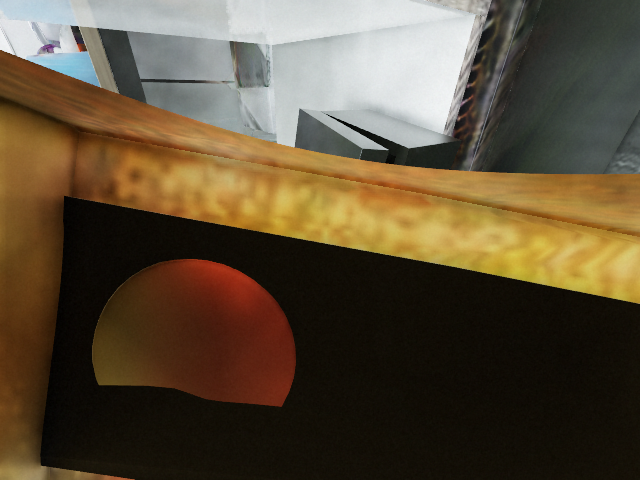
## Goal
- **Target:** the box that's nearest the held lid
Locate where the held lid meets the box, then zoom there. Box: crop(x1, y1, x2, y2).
crop(230, 70, 500, 340)
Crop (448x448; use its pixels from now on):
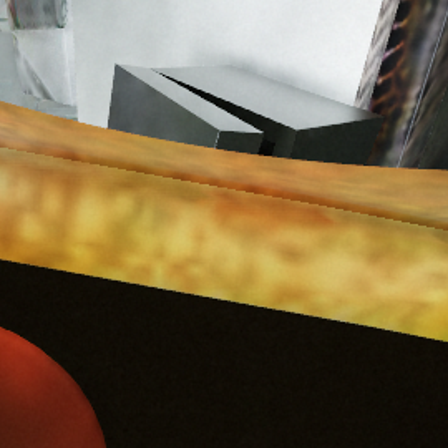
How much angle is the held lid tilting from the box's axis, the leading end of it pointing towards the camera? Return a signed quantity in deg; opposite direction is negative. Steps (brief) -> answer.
Leading end at (171, 199)
10 mm back along its center line: (153, 200)
If it were straight, that would be at (154, 203)
The difference has a component of 0.9 px away from the camera
At about 1.11 px/mm, that's 0.9 / 1.11 = 0.8 mm
Its rear end leans asin(0.8 / 10) = 5° that way, so its leading end points towards the camera
Final answer: 5
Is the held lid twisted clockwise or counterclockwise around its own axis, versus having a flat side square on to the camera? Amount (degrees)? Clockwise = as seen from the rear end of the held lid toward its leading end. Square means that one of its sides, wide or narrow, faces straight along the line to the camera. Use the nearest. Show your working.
Across its leading end, its midline runs from (152, 281) to (195, 94)
Square to the camera, that would run from (172, 297) to (169, 93)
So it's rolled about 27° clockwise
Final answer: 27° clockwise
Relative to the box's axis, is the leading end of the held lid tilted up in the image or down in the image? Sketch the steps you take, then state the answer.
Leading end at (171, 199)
10 mm back along its center line: (153, 200)
If it were straight, that would be at (154, 203)
The difference has a component of 3.6 px up in the image
At about 2.09 px/mm, that's 3.6 / 2.09 = 1.7 mm
Its rear end leans asin(1.7 / 10) = 10° that way, so its leading end points down in the image
Final answer: Down
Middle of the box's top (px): (193, 197)
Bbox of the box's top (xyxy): [134, 67, 299, 328]
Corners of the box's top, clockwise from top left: (148, 67), (299, 129), (239, 328), (134, 234)
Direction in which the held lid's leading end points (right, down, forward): [0.89, -0.11, 0.44]
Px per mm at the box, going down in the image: 2.0
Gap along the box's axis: 13.2 mm
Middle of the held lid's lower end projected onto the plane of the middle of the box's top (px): (191, 195)
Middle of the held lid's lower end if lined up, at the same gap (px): (172, 201)
